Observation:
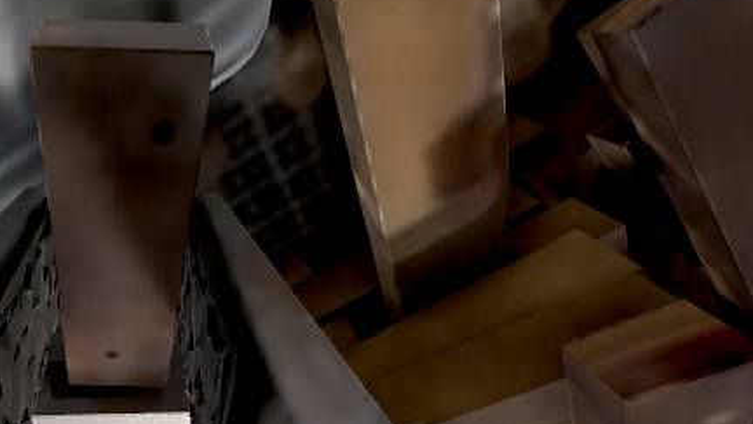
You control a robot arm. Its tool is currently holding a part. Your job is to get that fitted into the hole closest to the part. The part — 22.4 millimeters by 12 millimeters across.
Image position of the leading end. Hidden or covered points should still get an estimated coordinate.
(118, 366)
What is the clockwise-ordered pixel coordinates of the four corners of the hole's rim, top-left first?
(43, 361), (137, 358), (138, 397), (34, 399)
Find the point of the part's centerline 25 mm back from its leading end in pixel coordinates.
(119, 285)
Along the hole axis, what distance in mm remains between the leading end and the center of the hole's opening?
3.0 mm
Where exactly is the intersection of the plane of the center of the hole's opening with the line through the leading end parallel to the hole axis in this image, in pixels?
(119, 375)
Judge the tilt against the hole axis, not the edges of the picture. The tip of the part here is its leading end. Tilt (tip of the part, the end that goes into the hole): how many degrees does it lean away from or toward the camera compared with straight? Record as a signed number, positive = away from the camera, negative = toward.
10°
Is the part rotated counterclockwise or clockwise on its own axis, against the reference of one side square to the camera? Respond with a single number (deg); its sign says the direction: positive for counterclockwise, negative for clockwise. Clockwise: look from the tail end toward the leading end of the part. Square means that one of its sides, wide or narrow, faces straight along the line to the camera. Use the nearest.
-1
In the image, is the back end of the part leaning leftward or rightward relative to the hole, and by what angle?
Rightward, 3°
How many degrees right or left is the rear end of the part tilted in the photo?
3° right.
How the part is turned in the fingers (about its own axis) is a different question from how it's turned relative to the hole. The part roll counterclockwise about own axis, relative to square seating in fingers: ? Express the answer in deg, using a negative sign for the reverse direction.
0
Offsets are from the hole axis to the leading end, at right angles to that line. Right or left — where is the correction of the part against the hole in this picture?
Left
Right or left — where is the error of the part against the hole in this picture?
Right
